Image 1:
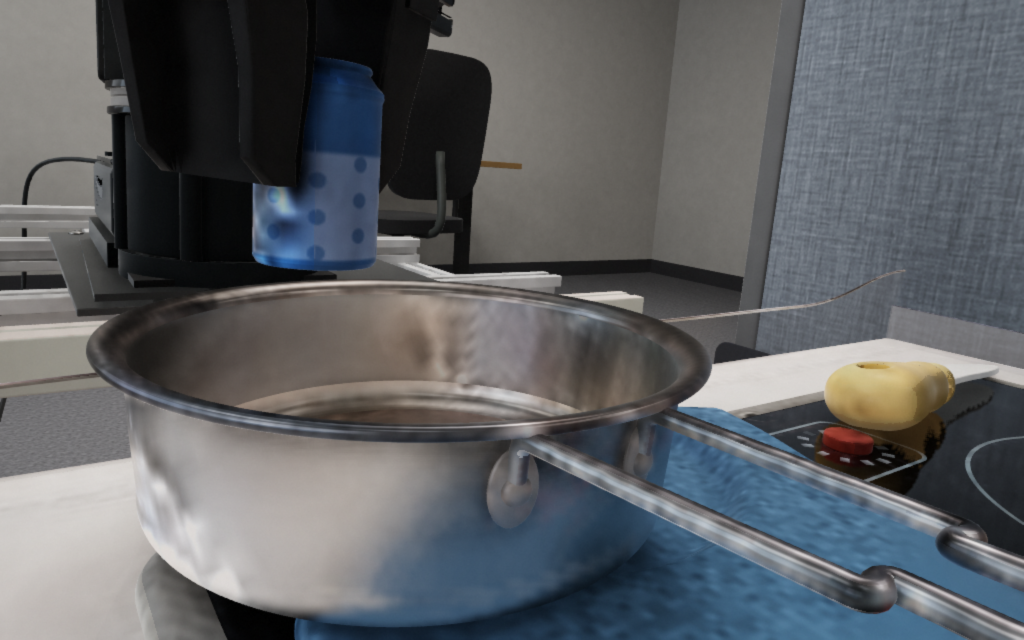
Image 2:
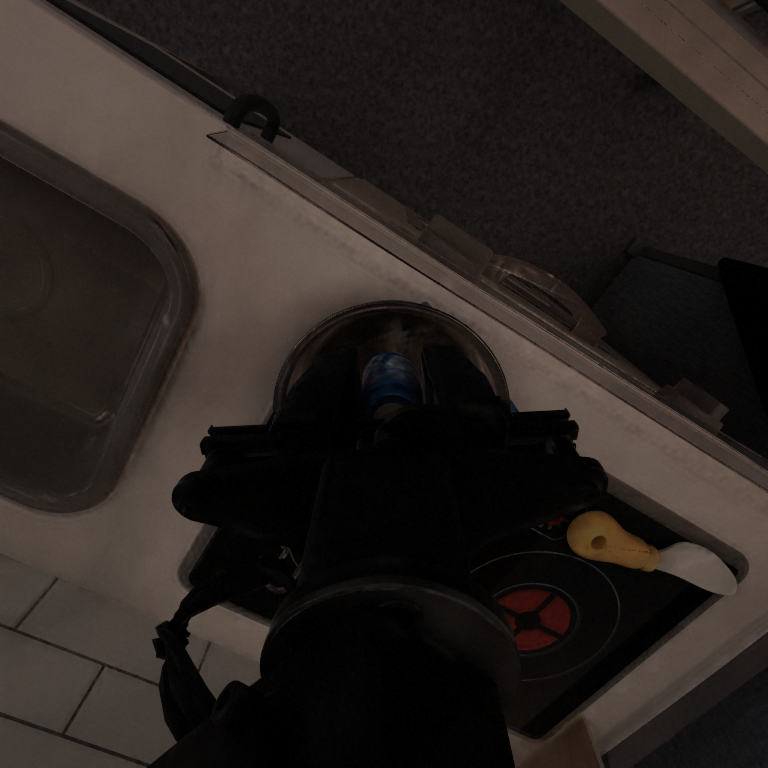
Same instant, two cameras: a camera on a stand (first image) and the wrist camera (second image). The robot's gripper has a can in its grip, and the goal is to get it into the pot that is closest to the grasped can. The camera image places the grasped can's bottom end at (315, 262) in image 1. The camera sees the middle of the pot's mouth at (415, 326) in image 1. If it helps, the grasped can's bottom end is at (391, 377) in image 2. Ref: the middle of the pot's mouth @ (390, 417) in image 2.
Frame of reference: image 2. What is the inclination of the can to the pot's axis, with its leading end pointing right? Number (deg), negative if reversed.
-1

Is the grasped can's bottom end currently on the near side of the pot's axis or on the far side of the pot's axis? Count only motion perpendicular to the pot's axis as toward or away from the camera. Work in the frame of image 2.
Near side

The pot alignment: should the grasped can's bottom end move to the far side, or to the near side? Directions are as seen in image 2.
Far side
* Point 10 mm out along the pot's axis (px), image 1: (417, 269)
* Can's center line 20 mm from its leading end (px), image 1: (318, 149)
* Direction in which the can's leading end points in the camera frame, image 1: [-0.08, 0.98, 0.20]
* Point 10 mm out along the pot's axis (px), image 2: (390, 429)
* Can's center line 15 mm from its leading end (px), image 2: (391, 394)
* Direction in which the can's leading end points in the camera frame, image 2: [0.01, -0.40, 0.92]
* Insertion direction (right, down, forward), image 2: [0.02, -0.40, 0.92]
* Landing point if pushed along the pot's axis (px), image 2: (391, 369)
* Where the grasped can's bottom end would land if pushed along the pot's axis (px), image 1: (315, 309)

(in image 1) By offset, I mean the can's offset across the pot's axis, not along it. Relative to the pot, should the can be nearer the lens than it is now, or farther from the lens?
Nearer

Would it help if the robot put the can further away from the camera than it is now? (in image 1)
No

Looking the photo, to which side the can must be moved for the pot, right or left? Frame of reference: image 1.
Right

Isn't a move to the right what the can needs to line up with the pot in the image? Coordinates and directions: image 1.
Yes
